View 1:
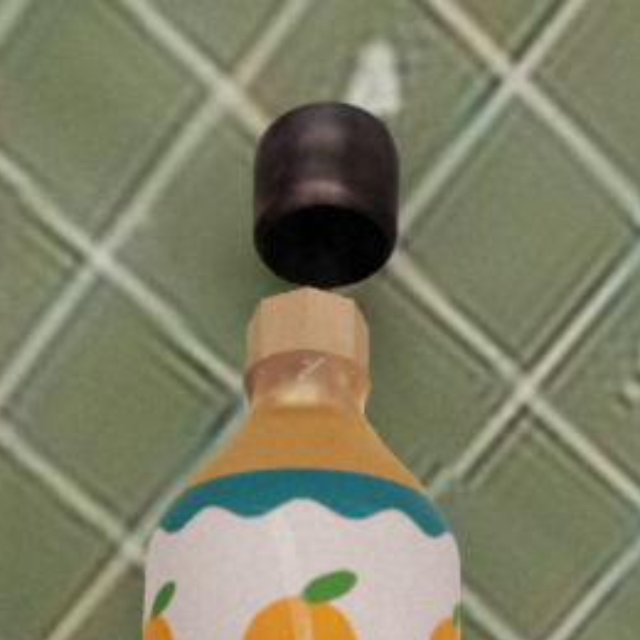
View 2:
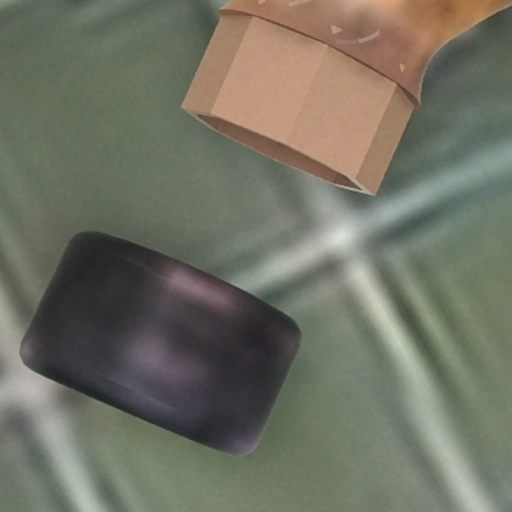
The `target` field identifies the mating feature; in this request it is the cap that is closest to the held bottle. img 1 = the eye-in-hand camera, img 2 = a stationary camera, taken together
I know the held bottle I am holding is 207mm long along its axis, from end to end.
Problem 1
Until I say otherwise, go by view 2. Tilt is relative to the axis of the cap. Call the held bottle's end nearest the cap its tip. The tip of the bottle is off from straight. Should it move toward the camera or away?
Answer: toward

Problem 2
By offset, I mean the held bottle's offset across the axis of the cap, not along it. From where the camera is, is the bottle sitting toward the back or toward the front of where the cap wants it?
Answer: front

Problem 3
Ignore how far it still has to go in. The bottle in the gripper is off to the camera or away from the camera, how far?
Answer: To the camera, 4.7 mm.

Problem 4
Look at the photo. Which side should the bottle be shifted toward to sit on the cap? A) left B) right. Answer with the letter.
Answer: A

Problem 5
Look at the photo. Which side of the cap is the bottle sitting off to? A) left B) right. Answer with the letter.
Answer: B
